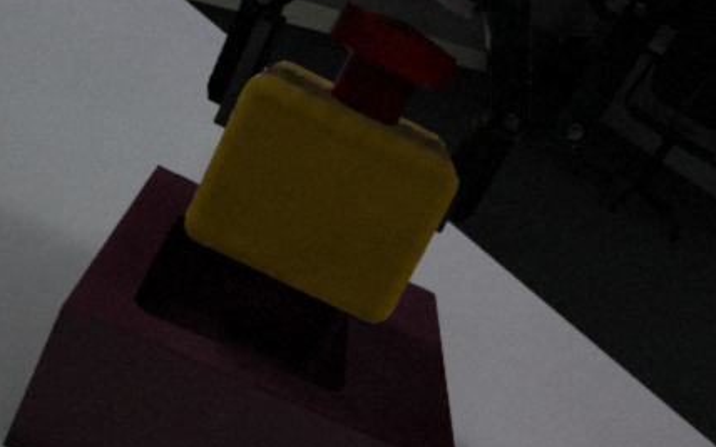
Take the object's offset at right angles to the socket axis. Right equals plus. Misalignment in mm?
5 mm
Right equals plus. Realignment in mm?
-5 mm
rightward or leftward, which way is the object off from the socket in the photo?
rightward
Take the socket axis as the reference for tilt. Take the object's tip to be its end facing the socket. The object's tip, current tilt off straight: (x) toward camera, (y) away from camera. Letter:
x
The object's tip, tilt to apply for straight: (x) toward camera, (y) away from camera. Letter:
y
